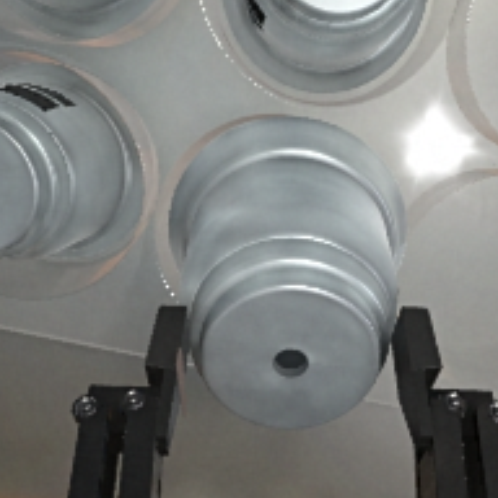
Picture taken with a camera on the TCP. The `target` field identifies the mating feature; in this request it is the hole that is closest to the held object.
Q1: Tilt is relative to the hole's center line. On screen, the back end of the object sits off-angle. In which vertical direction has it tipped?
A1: Down
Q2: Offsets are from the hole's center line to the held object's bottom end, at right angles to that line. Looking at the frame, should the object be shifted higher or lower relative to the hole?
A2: Lower
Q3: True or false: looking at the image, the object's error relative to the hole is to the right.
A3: True
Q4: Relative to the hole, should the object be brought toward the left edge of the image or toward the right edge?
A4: It should be brought toward the left edge.
